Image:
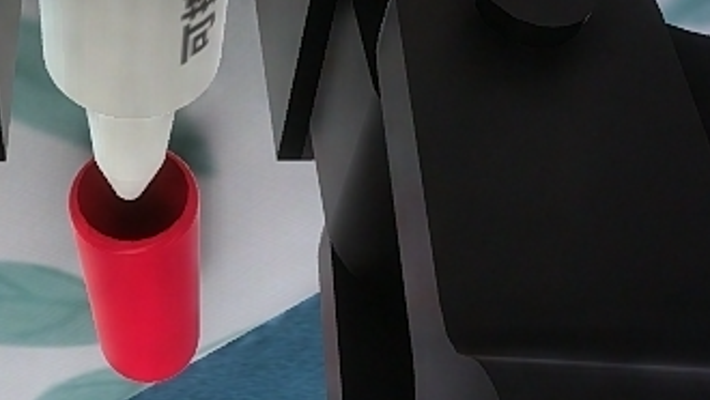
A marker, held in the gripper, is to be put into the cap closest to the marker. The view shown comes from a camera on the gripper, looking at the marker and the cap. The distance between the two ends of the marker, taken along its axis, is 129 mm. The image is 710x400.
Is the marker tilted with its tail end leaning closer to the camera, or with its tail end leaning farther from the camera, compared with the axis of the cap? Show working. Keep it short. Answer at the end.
If it were straight, the marker would be seen about 34° from end-on
It's seen about 32° from end-on
Its tail end leans 34 - 32 = 2° closer to the camera, so its leading end points farther from the camera
Answer: closer
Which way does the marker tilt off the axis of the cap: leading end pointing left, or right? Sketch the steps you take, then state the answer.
Leading end at [128, 189]
30 mm back along its center line: [132, 22]
If it were straight, that would be at [108, 16]
The difference has a component of 23.8 px right
At about 10.34 px/mm, that's 23.8 / 10.34 = 2.3 mm
Its tail end leans asin(2.3 / 30) = 4° that way, so its leading end points left
Answer: left
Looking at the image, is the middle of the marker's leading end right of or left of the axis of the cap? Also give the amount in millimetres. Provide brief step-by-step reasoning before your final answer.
Leading end at [128, 189], cap at [132, 192]
Gap along the axis ≈ 0.7 mm
Pushed straight in, it lands at [129, 192]
Its miss has a component of 3.5 px left
Scale that way ≈ 8.47 px/mm
Offset = 3.5 / 8.47 = 0.4 mm
Answer: 0.4 mm left
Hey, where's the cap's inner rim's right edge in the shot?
[188, 185]
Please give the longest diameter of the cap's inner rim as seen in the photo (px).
112
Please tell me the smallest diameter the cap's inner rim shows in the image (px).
93
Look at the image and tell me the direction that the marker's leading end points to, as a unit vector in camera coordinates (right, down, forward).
[-0.02, 0.65, 0.76]
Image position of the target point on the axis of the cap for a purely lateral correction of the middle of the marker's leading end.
[132, 188]
